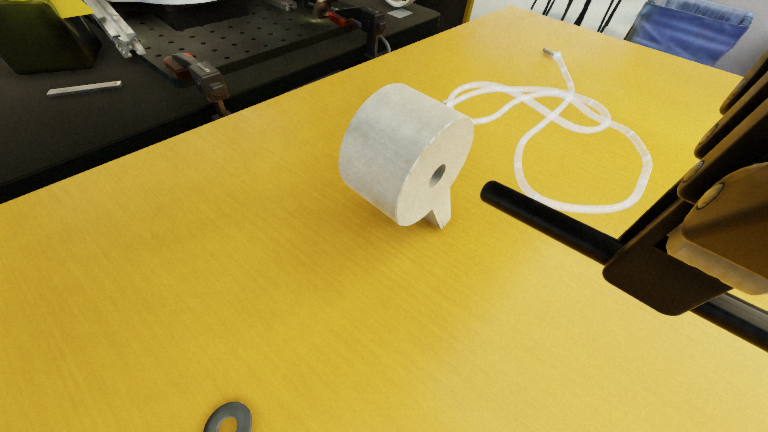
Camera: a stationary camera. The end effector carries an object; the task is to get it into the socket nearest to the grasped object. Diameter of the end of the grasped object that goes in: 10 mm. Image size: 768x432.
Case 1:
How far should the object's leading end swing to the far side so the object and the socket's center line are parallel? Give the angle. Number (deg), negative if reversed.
-5
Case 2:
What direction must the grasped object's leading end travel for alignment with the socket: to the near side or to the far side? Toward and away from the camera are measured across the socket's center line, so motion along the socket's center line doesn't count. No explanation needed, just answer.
far side
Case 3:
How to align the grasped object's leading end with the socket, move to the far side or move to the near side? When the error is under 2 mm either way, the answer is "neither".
far side
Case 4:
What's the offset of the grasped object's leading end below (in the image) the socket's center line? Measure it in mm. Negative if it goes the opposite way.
-6.0
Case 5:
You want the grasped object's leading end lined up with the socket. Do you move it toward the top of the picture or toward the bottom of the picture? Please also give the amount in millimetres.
down, 6.0 mm
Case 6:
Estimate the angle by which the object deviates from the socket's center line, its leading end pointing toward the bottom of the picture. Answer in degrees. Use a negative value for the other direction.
+4
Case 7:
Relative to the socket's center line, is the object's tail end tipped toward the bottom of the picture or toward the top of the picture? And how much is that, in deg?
up, 4°
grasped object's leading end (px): (483, 188)
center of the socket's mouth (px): (437, 176)
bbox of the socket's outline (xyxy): [428, 164, 445, 187]
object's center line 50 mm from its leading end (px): (613, 254)
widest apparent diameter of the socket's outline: 28 px
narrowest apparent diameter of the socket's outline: 9 px
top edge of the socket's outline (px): (444, 164)
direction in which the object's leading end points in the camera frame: [-0.72, -0.49, 0.48]
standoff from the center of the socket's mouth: 22.6 mm
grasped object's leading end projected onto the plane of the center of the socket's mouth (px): (440, 162)
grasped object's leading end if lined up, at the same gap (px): (477, 201)
